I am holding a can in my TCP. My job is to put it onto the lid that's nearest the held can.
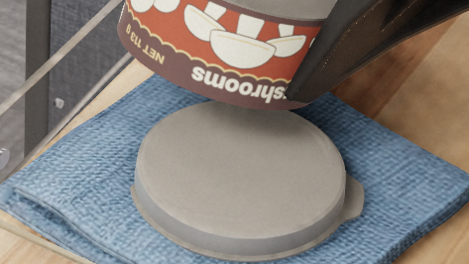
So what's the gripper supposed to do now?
Swing the can's top 12° left and 15° to the near side, pivoting on its bottom. Shift the can 10.3 mm right and 33.9 mm to the near side. Then push it straight on.
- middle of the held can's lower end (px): (219, 56)
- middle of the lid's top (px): (241, 164)
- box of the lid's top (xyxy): [136, 97, 346, 236]
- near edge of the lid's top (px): (234, 236)
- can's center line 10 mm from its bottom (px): (229, 27)
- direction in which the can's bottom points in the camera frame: [-0.31, 0.86, 0.41]
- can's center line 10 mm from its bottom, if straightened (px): (221, 30)
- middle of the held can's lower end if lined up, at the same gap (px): (245, 131)
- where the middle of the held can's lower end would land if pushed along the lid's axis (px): (215, 89)
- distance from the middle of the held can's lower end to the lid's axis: 35.5 mm
